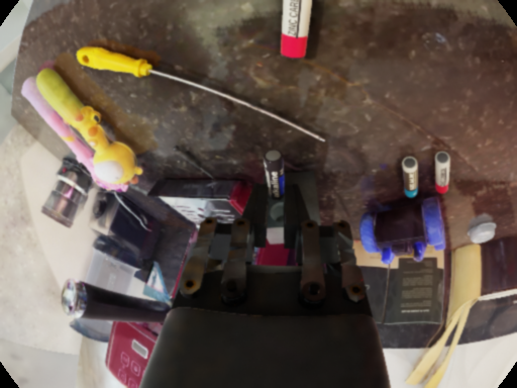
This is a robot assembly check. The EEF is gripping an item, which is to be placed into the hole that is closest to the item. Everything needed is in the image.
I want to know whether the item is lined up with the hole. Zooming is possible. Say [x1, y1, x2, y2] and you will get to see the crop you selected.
[230, 150, 340, 260]
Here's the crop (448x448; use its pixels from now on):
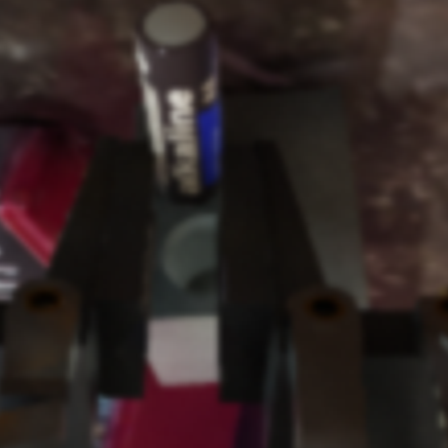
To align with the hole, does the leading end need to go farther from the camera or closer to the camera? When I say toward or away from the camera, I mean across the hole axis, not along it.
closer
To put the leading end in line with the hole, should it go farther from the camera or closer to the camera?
closer
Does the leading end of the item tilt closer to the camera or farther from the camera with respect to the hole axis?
closer
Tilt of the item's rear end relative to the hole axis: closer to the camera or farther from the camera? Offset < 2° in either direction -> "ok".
farther
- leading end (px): (191, 185)
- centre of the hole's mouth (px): (205, 253)
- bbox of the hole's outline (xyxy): [162, 214, 249, 293]
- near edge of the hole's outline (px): (214, 292)
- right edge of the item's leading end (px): (221, 179)
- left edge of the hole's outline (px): (163, 262)
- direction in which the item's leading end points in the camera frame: [0.13, 0.57, 0.81]
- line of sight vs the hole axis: 26°
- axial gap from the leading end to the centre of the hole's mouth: 10 mm
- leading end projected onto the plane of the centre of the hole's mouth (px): (196, 207)
